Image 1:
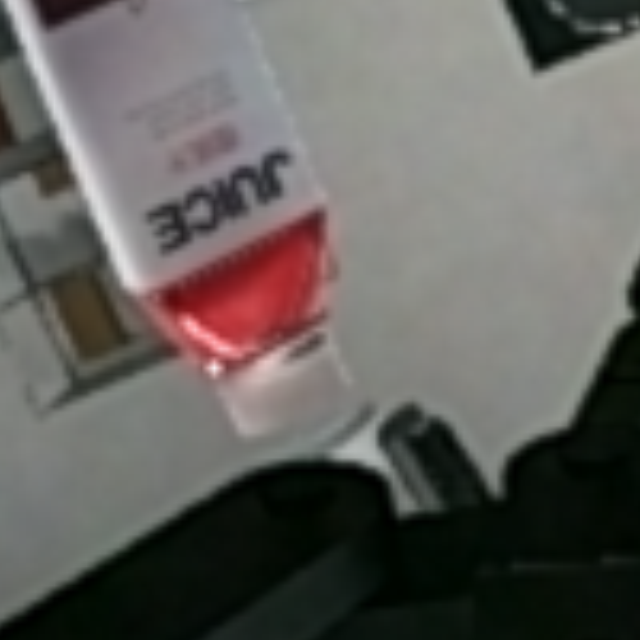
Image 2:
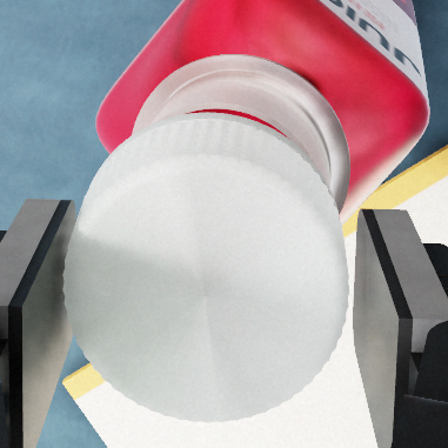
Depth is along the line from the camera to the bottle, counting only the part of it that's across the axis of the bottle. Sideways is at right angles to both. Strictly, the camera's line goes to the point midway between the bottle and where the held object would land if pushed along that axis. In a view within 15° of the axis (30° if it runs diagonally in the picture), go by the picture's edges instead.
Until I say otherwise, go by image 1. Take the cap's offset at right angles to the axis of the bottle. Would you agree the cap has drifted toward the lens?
No
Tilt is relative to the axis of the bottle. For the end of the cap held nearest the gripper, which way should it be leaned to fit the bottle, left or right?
left
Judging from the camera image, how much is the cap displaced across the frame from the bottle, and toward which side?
0.6 mm toward the right
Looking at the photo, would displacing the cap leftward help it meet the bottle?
Yes
